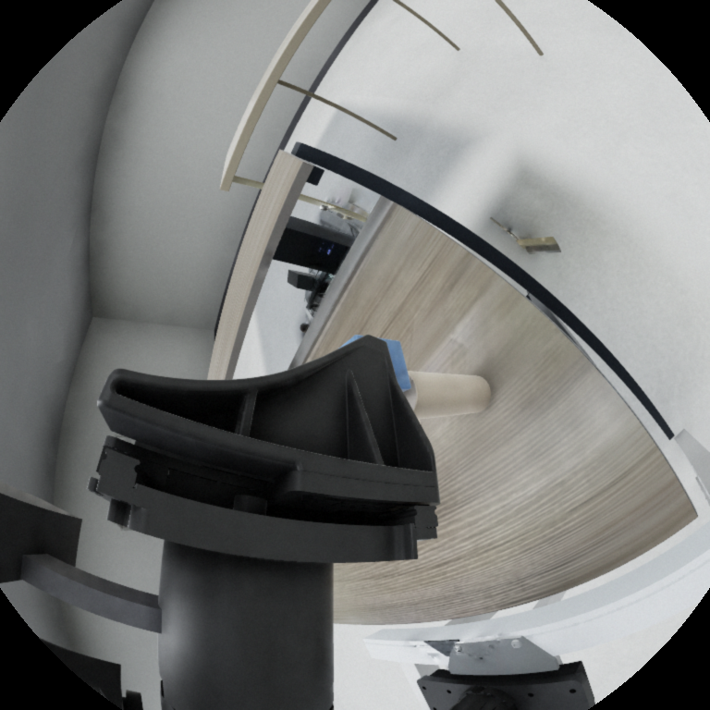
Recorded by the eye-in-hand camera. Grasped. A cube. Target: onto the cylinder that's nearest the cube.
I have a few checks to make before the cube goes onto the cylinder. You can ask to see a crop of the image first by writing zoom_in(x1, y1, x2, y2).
zoom_in(330, 300, 480, 450)
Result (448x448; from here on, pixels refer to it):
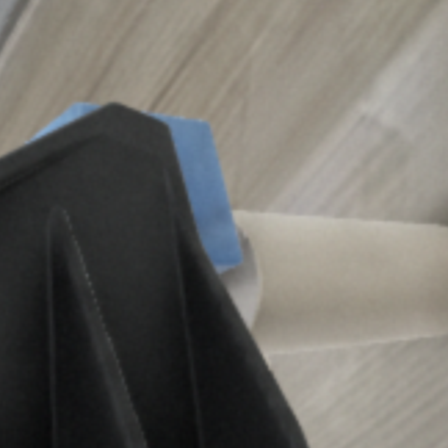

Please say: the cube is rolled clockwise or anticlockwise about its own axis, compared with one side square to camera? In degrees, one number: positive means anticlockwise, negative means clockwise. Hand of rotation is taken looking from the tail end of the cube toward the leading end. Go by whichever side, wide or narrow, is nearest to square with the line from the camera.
23

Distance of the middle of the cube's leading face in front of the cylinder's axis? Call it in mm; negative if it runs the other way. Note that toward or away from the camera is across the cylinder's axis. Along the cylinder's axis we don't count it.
3.4

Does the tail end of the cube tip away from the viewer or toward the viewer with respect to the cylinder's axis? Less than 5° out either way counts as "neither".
neither

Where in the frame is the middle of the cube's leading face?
(173, 219)

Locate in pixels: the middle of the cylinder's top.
(203, 284)

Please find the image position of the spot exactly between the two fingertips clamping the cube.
(83, 169)

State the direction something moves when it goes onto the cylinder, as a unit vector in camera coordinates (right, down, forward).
[0.81, 0.09, 0.58]

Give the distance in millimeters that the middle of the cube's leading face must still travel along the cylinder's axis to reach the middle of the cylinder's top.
11.4 mm

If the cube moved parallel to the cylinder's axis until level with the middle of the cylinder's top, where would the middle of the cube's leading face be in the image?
(217, 221)

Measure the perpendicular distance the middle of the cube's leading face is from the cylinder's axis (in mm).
12.9 mm

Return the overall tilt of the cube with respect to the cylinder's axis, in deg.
1°
